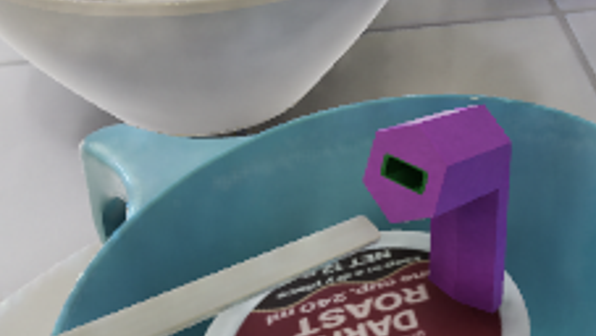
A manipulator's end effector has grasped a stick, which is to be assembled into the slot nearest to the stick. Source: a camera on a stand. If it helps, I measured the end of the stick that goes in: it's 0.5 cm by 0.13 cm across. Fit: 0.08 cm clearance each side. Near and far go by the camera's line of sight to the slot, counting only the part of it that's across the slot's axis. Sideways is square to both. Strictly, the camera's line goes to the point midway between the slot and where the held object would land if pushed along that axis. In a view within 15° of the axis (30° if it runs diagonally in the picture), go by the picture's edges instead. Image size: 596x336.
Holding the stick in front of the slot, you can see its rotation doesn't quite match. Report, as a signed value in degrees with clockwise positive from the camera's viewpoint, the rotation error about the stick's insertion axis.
+16 degrees
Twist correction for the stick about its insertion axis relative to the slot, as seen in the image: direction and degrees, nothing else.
counterclockwise 16°
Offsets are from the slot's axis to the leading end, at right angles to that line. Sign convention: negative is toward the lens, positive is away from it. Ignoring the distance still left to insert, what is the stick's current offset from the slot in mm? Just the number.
8
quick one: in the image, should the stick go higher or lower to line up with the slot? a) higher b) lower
a
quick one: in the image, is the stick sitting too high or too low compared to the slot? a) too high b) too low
b
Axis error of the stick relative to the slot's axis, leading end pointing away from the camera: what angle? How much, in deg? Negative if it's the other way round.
-5
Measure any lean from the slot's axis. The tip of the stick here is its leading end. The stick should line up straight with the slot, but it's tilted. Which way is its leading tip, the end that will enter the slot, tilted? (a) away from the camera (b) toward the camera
b
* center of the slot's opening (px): (404, 173)
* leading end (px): (371, 228)
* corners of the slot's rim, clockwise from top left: (388, 155), (424, 173), (419, 192), (383, 174)
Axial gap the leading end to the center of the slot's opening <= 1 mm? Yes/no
yes
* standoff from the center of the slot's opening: 1 mm
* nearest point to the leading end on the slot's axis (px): (401, 174)
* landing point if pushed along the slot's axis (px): (374, 227)
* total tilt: 5 degrees
